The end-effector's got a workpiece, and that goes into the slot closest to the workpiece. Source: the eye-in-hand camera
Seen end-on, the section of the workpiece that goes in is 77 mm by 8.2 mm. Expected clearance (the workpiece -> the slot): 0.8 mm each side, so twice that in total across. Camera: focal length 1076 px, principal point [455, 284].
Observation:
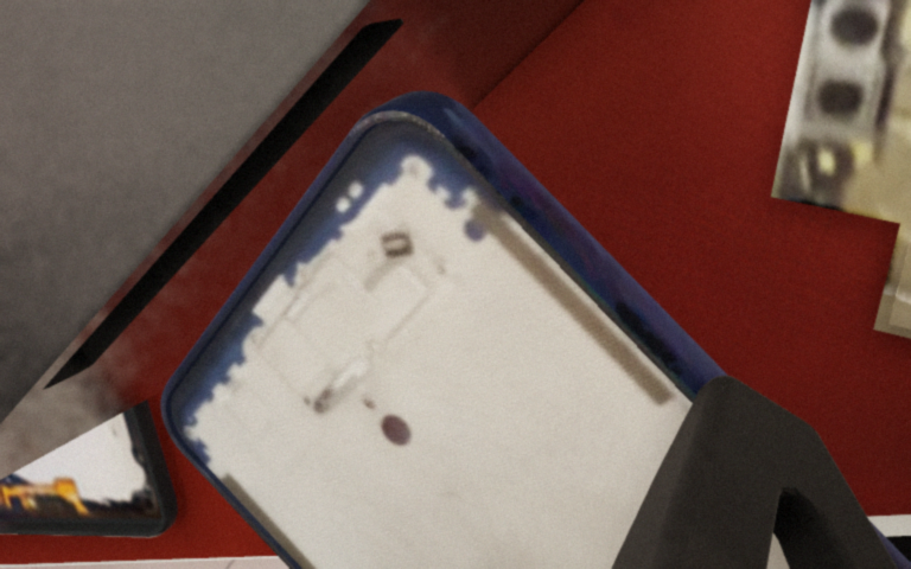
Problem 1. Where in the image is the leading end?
[263, 260]
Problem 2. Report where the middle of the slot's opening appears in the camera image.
[203, 226]
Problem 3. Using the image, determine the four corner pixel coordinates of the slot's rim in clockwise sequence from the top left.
[365, 24], [409, 17], [90, 367], [40, 391]
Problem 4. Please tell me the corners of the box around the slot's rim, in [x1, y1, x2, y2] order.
[40, 17, 409, 391]
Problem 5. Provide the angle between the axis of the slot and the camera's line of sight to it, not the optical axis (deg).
76°
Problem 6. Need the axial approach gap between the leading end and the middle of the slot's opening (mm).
7.1 mm
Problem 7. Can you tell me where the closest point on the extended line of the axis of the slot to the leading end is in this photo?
[236, 268]
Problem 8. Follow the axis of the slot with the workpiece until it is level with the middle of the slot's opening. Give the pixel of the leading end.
[231, 219]
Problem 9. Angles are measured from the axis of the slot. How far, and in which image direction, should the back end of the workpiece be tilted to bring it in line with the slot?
5° to the left
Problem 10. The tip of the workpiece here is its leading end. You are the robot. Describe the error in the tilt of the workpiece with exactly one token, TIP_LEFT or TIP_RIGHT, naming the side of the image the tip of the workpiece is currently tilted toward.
TIP_LEFT
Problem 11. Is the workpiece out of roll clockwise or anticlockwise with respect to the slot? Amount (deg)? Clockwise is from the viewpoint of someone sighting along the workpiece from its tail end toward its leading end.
Anticlockwise, 7°
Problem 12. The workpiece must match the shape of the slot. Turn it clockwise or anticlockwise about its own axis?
Clockwise
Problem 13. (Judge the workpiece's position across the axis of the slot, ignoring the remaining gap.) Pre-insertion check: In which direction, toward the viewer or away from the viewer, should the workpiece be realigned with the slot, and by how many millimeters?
Toward the viewer, 6.3 mm
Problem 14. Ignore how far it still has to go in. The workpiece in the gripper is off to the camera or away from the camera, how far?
Away from the camera, 6.3 mm.
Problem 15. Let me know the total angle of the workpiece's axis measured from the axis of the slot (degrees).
5°
